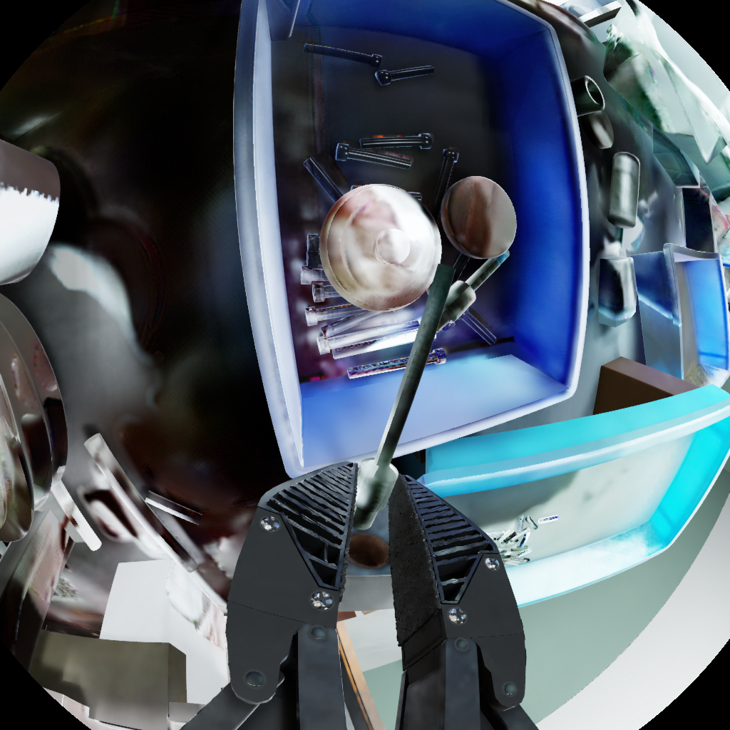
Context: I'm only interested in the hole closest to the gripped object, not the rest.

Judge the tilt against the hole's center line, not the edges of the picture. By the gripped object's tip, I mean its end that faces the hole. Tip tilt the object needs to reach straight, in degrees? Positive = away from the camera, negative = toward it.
-2°
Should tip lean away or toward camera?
toward
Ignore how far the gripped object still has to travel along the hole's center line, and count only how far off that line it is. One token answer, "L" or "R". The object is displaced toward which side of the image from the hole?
L
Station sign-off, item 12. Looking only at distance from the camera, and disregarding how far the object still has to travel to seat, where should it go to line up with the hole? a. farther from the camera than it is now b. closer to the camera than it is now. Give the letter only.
b
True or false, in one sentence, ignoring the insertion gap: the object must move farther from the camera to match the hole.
False, it must not move farther from the camera.
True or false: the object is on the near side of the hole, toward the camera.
False
